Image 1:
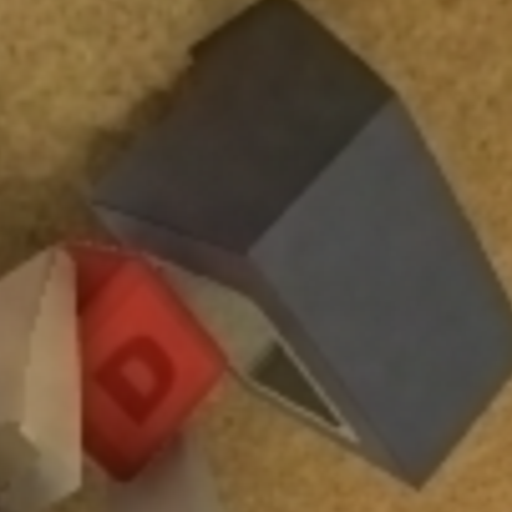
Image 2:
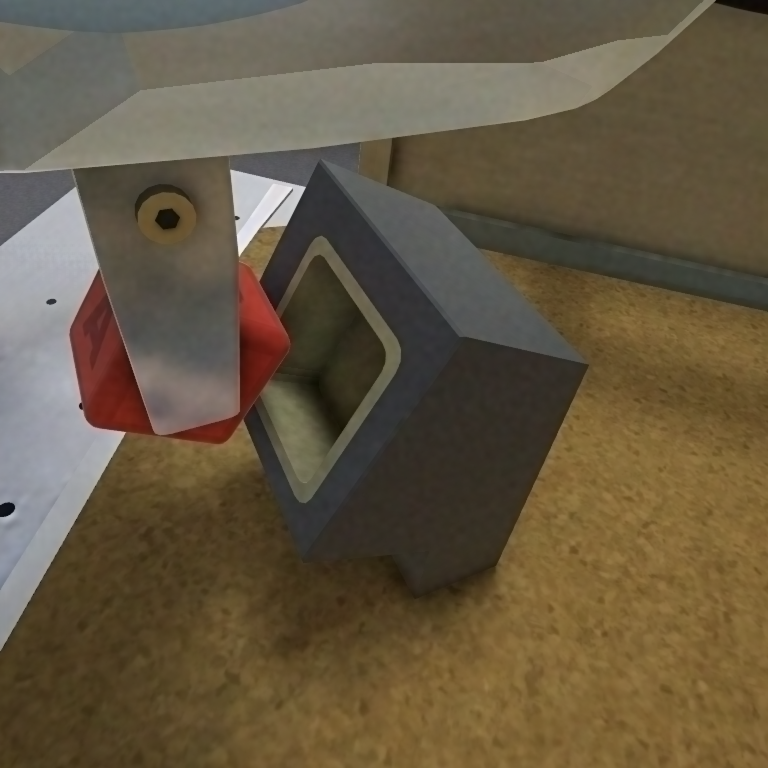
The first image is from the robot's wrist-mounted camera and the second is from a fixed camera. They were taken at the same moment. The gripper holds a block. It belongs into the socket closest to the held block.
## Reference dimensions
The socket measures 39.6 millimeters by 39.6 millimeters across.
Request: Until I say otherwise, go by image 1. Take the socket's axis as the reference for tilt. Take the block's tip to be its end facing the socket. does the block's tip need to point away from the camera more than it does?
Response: no

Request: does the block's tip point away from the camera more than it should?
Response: yes

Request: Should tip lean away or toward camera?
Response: toward

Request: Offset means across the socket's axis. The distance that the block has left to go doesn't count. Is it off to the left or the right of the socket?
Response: left

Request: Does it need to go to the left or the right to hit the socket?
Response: right

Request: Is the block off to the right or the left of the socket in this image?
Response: The left

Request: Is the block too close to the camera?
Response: No.

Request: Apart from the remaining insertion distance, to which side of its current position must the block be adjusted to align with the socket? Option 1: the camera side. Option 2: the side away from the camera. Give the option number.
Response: 1

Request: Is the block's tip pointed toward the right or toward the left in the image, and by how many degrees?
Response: Toward the left, 2.6°
